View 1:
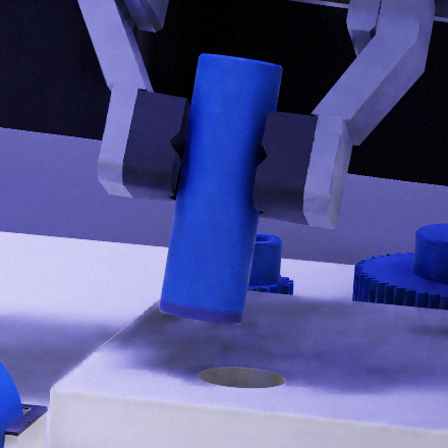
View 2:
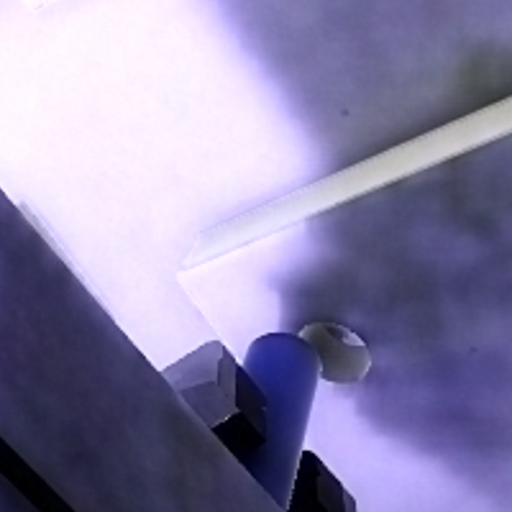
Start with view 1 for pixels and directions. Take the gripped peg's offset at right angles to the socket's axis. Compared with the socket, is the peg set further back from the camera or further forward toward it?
Further forward
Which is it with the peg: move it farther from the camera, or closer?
Move it farther from the camera, 1.2 mm.
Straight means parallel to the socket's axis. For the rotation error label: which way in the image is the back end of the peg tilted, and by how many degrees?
Right, 5°
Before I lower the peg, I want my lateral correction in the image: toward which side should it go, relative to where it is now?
The right.
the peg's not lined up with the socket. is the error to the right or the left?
to the left
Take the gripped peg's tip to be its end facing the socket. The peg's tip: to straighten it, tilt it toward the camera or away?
Away, by 9°.
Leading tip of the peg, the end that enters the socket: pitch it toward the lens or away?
Away
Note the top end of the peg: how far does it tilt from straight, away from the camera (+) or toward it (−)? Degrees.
9°
